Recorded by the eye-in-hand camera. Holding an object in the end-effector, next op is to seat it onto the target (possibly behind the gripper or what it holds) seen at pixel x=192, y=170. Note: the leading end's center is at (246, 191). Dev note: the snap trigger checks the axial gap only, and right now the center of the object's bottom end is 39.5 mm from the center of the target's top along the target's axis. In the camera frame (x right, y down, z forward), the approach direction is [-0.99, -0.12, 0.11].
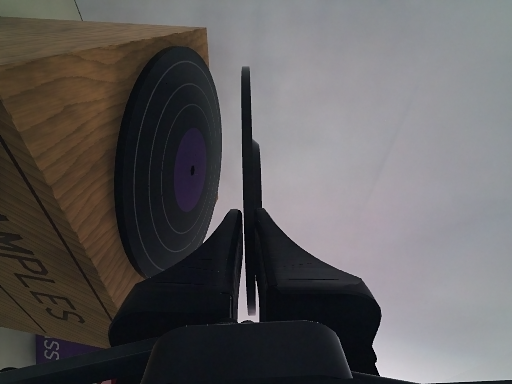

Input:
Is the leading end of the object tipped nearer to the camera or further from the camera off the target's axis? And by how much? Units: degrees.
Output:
Nearer, 8°
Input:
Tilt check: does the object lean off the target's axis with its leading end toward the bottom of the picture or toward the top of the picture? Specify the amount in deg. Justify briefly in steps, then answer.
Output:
Leading end at (246, 191)
10 mm back along its center line: (261, 190)
If it were straight, that would be at (260, 193)
The difference has a component of 2.2 px toward the top of the picture
At about 1.49 px/mm, that's 2.2 / 1.49 = 1.5 mm
Its tail end leans asin(1.5 / 10) = 9° that way, so its leading end points toward the bottom of the picture
=> Down, 9°
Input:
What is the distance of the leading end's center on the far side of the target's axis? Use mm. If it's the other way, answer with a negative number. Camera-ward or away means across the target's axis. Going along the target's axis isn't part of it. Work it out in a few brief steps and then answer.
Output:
Leading end at (246, 191), target at (192, 170)
Gap along the axis ≈ 39.5 mm
Pushed straight on, it lands at (189, 184)
Its miss has a component of 1.3 px nearer to the camera
Scale that way ≈ 0.54 px/mm
Offset = 1.3 / 0.54 = 2.4 mm
=> -2.4
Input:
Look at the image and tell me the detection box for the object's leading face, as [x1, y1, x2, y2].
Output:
[241, 67, 249, 315]
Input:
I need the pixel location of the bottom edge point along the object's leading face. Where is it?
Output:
(248, 301)
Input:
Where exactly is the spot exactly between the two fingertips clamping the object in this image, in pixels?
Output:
(248, 224)
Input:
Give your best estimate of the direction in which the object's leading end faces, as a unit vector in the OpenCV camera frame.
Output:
[-1.00, 0.03, -0.02]
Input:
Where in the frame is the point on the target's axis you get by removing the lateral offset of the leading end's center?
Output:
(248, 177)
